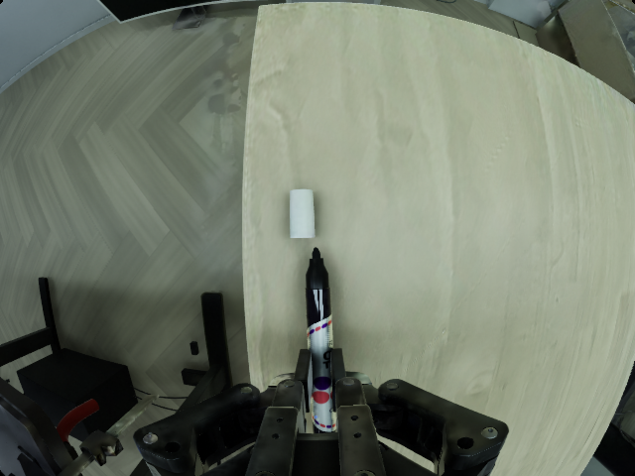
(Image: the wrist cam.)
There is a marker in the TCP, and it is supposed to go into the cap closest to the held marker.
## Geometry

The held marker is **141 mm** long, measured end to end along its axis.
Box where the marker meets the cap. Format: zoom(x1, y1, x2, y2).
zoom(270, 200, 370, 300)
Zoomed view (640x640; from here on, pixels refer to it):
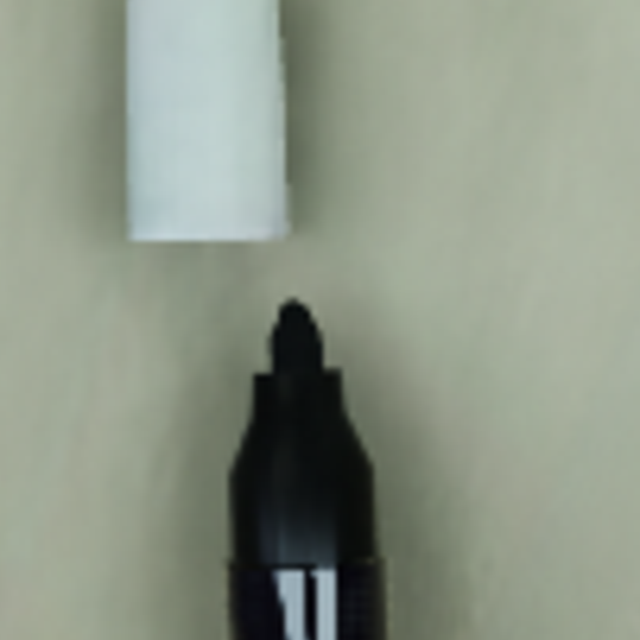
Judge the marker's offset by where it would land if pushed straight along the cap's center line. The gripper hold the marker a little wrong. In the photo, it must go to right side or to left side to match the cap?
Left side
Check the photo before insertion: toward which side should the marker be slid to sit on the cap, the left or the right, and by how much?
The left, 7.4 mm
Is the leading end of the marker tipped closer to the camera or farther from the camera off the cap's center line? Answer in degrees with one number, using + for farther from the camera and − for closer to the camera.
+5
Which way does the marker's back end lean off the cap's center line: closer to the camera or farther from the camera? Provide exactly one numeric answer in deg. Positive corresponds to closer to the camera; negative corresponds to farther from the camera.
+5
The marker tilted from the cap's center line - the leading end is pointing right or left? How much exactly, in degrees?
1° left
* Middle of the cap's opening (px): (209, 238)
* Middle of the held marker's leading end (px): (293, 298)
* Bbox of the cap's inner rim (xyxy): [132, 235, 285, 241]
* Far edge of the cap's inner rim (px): (210, 236)
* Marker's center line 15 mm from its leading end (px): (301, 466)
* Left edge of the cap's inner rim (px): (132, 240)
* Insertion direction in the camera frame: [-0.03, -1.00, -0.03]
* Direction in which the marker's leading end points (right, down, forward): [-0.05, -1.00, 0.07]
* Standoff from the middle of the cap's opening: 5.5 mm
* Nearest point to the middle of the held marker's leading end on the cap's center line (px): (211, 298)
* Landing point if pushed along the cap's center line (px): (291, 236)
